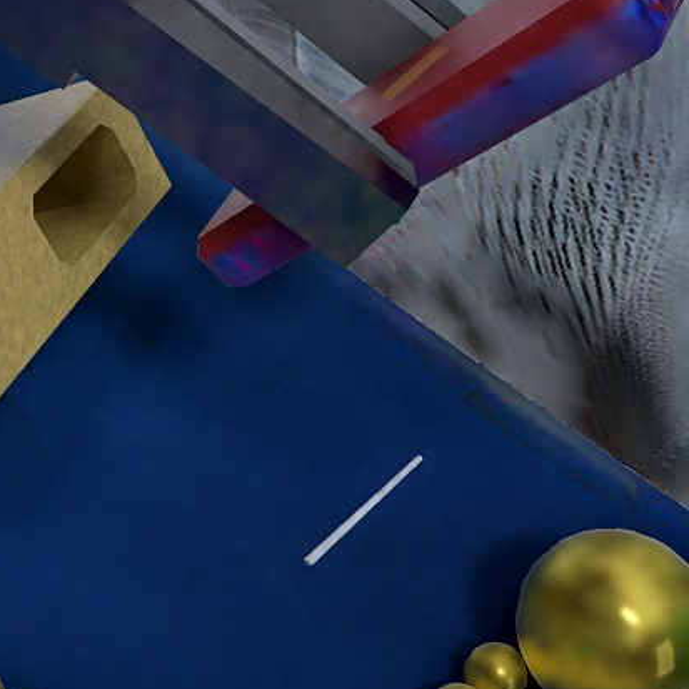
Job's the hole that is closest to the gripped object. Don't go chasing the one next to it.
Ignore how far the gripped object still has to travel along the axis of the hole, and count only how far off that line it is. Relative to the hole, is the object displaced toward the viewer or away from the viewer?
Away from the viewer
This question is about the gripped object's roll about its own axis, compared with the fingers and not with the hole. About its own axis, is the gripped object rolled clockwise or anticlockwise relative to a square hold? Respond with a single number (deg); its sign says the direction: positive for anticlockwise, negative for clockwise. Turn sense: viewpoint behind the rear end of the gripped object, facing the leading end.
1
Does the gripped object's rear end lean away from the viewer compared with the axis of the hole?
No
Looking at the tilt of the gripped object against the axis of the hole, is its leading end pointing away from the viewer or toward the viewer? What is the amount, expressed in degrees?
14 degrees away
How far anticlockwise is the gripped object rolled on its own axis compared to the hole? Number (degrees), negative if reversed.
3
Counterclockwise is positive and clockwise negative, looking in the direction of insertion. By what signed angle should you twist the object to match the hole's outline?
-3°
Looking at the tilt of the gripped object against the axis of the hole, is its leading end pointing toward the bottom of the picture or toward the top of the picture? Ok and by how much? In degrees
15 degrees down
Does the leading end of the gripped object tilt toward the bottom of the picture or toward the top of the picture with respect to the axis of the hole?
Down
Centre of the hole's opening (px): (87, 193)
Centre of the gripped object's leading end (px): (240, 228)
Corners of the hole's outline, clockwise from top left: (105, 116), (143, 184), (67, 274), (25, 203)
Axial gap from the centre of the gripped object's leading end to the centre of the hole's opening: 2.59 cm
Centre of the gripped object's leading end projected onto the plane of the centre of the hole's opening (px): (113, 252)
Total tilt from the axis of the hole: 21 degrees
